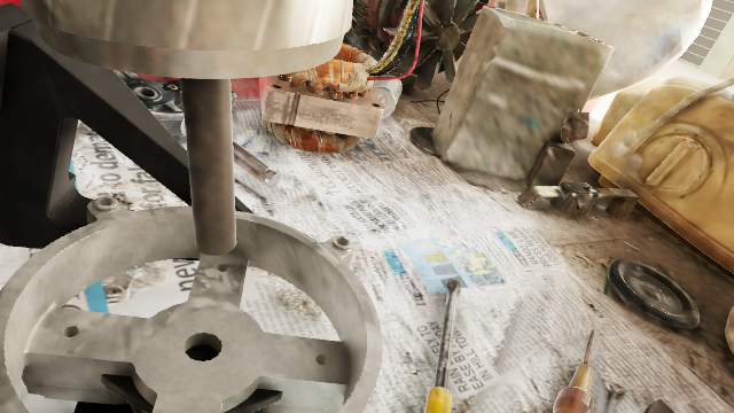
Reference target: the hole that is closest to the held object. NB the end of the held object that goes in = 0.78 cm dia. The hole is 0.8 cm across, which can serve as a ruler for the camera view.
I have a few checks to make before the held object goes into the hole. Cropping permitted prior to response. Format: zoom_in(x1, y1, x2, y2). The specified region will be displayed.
zoom_in(60, 113, 360, 413)
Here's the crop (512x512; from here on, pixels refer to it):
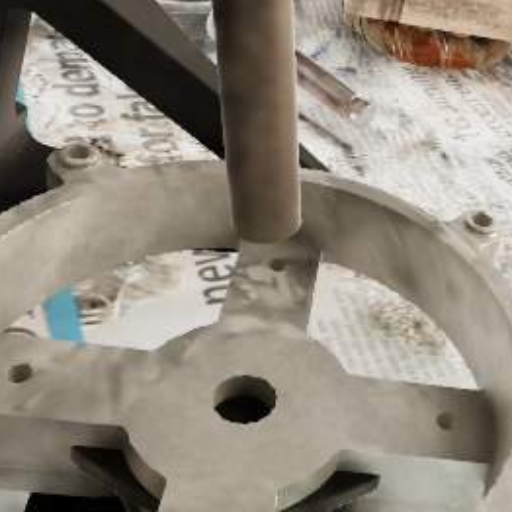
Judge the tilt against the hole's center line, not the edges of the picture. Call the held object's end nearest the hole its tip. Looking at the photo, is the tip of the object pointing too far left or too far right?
It's pointing too far right.
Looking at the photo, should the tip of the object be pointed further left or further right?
It should be pointed further left.
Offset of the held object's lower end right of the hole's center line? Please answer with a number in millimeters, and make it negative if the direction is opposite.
0
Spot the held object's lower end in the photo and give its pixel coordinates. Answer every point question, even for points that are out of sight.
(266, 223)
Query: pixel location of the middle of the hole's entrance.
(244, 398)
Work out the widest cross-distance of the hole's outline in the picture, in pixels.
63
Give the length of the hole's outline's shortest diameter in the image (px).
47
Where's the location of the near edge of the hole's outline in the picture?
(241, 423)
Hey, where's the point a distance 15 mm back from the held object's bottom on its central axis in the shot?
(259, 111)
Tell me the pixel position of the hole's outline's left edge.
(212, 396)
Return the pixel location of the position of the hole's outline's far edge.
(248, 375)
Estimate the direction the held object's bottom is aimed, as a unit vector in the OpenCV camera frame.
[-0.11, 0.84, 0.53]
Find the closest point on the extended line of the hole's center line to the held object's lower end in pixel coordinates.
(270, 223)
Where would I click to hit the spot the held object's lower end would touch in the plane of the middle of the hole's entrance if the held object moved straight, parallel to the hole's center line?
(241, 398)
